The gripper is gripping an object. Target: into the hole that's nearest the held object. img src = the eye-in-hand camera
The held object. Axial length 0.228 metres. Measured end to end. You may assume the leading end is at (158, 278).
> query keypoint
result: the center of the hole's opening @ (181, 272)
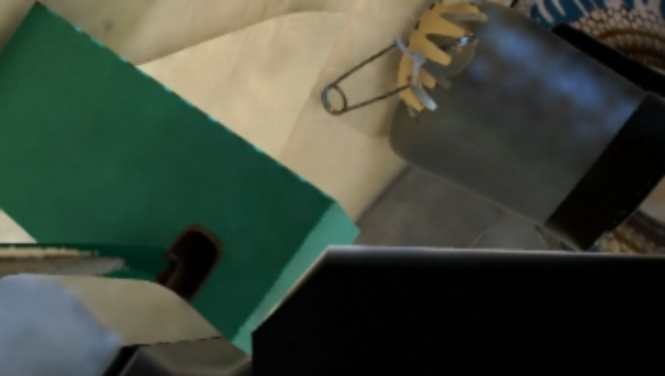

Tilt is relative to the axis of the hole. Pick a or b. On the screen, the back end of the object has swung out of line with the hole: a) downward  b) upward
a
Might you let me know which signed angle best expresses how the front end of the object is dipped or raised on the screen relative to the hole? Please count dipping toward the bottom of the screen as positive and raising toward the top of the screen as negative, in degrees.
-4.4°
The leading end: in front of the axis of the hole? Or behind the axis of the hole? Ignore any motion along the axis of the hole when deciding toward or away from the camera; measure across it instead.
Behind
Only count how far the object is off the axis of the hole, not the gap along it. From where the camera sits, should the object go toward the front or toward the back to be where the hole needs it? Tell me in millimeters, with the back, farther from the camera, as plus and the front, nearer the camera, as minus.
-3 mm
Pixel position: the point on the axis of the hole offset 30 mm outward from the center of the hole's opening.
(129, 260)
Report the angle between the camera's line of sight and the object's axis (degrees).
21.9°
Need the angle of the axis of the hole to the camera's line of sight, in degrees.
19.1°
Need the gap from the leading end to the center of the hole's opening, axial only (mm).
5 mm
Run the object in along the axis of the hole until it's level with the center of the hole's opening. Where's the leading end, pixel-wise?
(166, 280)
